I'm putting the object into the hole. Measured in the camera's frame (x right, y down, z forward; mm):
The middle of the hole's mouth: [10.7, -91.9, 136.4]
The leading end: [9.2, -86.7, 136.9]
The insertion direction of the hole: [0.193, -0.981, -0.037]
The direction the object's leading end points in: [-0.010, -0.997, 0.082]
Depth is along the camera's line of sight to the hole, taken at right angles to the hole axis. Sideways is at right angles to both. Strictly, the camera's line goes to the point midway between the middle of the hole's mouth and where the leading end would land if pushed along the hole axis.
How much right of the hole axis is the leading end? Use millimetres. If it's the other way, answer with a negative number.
0

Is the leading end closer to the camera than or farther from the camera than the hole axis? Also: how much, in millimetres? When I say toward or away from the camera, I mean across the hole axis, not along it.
0 mm

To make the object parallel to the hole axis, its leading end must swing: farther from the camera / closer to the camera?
Closer

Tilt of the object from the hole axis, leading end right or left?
Left
